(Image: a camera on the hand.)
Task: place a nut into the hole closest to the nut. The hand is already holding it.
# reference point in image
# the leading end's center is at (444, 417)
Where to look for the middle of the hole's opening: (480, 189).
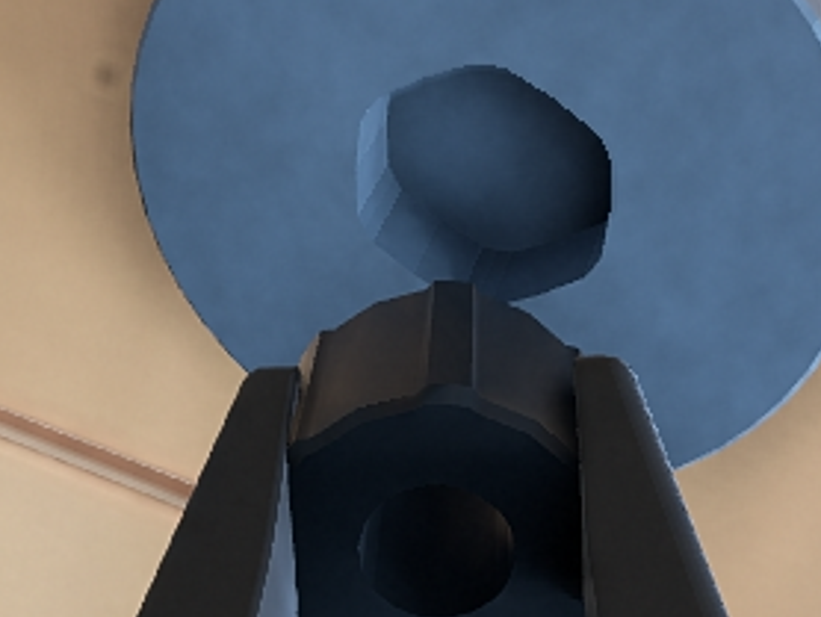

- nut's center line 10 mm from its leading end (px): (440, 498)
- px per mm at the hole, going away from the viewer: 10.2
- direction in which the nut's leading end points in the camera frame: [0.03, -0.35, 0.94]
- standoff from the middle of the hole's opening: 31 mm
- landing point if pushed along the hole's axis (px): (536, 200)

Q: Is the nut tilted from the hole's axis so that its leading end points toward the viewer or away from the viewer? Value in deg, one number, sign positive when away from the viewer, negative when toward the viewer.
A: 10

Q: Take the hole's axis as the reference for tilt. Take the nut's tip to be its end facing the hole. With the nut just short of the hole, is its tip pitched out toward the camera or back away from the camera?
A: Back away from the camera

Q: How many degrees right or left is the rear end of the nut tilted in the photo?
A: 10° right.

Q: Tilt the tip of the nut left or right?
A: Right
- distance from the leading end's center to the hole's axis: 5 mm
